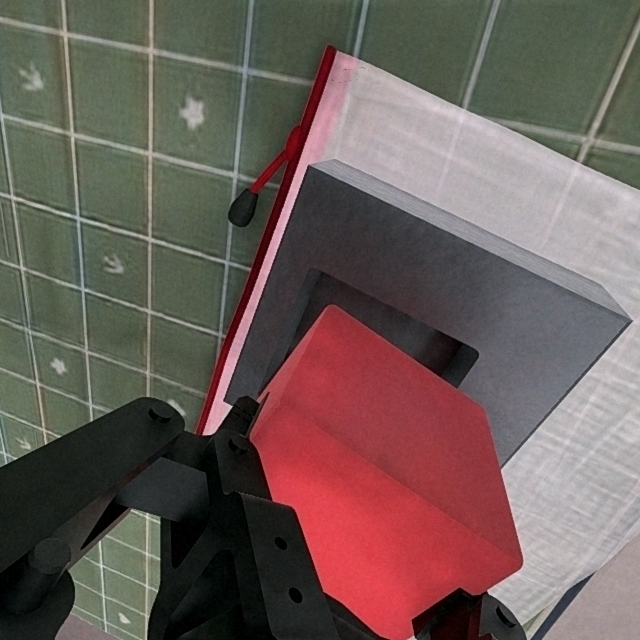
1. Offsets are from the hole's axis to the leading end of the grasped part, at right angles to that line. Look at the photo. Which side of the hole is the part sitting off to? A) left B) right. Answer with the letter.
B
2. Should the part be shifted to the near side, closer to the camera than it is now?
Yes
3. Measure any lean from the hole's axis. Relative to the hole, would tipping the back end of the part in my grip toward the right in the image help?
No
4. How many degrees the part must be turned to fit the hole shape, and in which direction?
11° counterclockwise
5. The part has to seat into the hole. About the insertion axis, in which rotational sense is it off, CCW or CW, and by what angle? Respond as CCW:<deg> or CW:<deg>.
CW:11
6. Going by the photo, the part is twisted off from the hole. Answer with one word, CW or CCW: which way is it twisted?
CW
